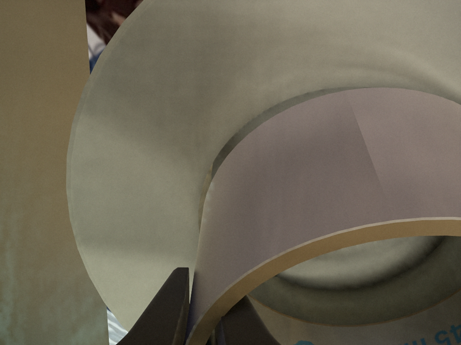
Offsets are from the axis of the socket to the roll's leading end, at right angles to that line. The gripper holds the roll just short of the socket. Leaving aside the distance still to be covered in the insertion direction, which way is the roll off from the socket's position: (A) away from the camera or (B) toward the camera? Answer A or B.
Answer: B
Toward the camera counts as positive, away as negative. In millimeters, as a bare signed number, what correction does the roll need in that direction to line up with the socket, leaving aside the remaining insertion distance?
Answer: -4.8
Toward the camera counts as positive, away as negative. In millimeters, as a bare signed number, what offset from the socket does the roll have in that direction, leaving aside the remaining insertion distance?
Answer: 4.8
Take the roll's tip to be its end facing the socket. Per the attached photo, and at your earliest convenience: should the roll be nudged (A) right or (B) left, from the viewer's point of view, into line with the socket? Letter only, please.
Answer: B
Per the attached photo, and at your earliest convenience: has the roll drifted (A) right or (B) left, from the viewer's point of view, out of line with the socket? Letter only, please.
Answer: A
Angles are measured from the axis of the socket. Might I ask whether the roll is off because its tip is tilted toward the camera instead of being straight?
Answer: Yes
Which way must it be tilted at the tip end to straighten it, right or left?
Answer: right
